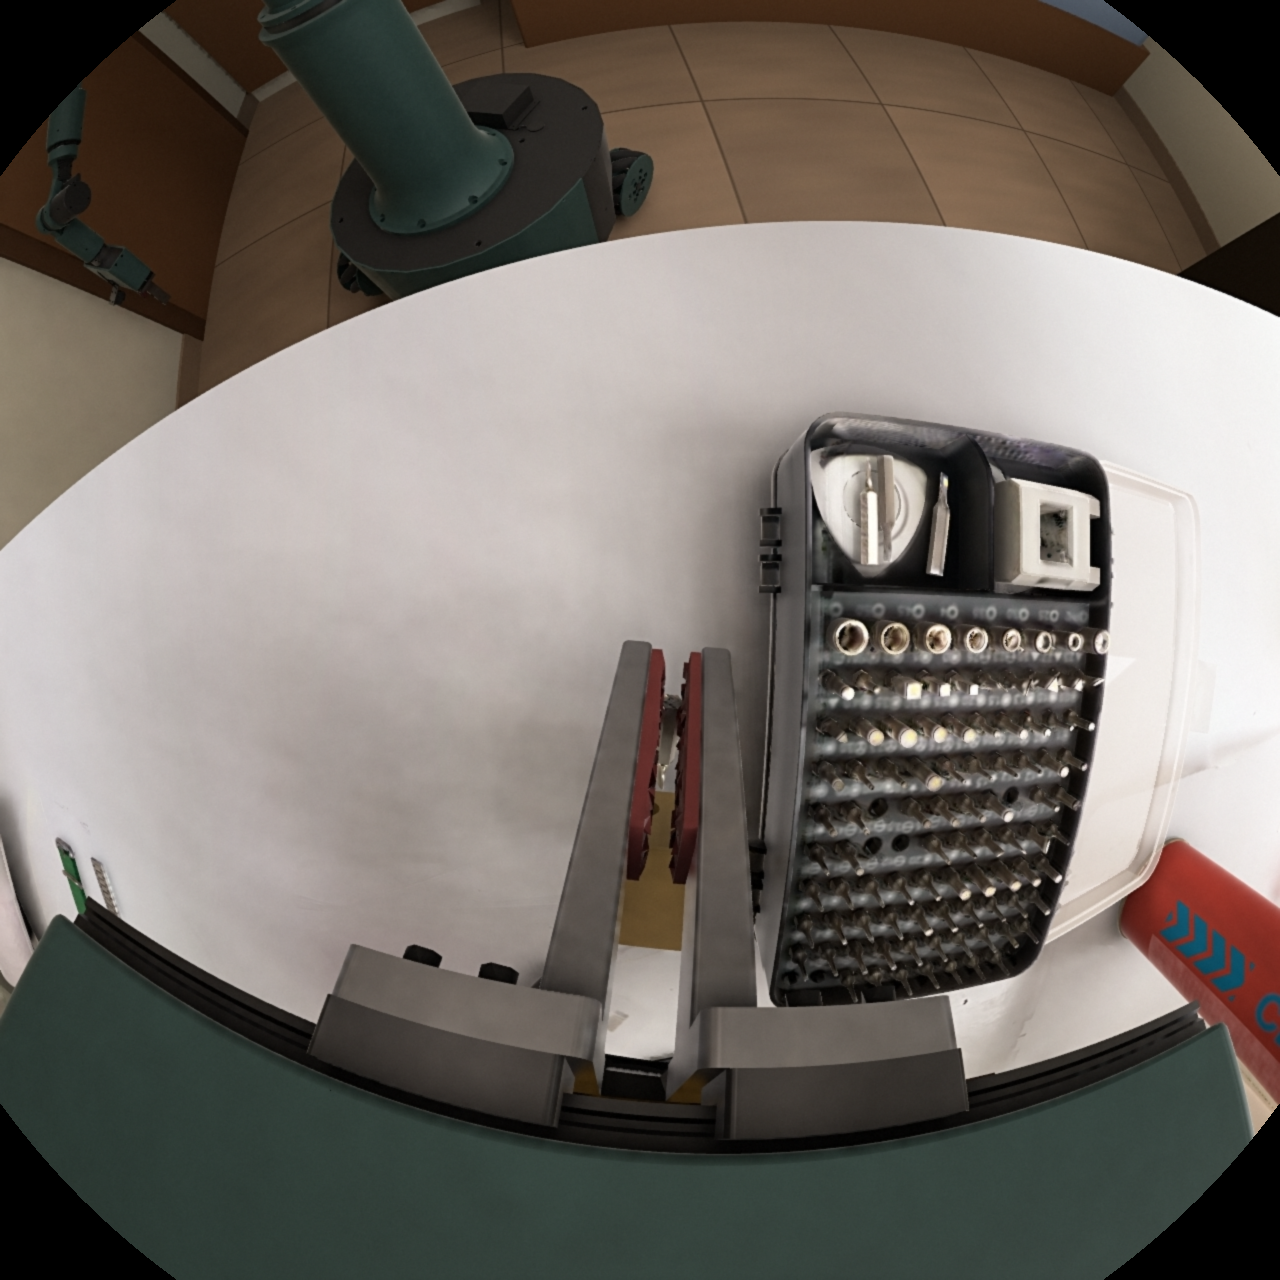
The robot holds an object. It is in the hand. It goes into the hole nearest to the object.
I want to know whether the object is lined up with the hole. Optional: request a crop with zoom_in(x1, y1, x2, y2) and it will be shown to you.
zoom_in(590, 630, 780, 820)
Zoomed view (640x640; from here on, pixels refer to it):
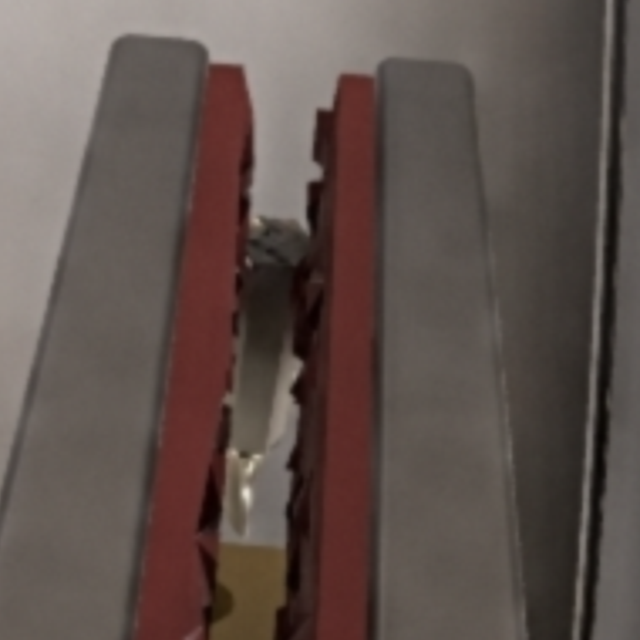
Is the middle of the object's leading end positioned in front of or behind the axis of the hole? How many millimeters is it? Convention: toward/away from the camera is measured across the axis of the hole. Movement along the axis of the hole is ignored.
Behind, 2.1 mm
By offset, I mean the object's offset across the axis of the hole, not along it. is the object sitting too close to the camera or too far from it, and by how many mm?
too far from the camera, 2.1 mm
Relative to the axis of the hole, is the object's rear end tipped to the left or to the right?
Right
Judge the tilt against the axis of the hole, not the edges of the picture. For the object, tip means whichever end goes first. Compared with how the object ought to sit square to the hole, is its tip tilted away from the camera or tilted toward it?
Away from the camera
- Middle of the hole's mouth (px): (196, 601)
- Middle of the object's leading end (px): (234, 522)
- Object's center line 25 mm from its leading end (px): (274, 249)
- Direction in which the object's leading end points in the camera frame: [-0.07, 0.81, 0.58]
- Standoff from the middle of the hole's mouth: 5.4 mm
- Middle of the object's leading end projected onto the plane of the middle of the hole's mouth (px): (231, 583)
